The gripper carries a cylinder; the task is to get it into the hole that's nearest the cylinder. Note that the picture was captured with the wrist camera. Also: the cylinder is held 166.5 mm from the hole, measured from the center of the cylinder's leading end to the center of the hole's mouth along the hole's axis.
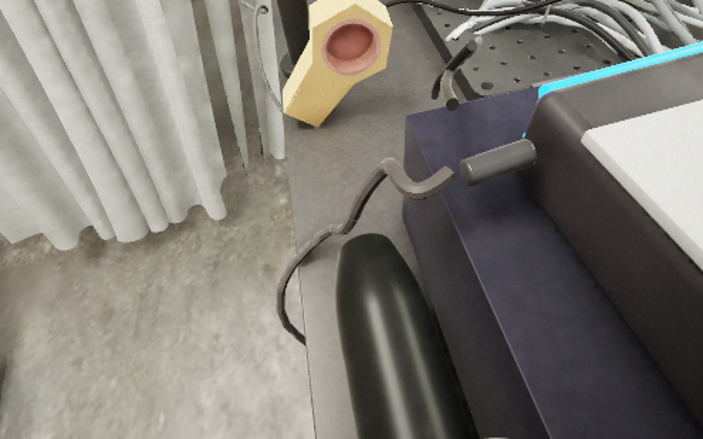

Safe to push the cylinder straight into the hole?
Not yet. Tilt the cylinder's tail end 4° to the left, pivoting on its leading end. Shift the cylinder 15.2 mm to the right and 3.6 mm away from the viewer. Then guide it straight in.
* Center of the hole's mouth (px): x=351, y=49
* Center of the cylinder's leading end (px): x=364, y=246
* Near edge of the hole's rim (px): x=346, y=24
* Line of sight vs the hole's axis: 32°
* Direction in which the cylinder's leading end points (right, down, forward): [-0.18, -0.78, 0.60]
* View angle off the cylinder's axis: 59°
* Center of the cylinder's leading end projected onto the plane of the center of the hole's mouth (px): x=329, y=49
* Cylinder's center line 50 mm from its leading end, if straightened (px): x=383, y=354
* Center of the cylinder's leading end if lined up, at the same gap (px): x=396, y=243
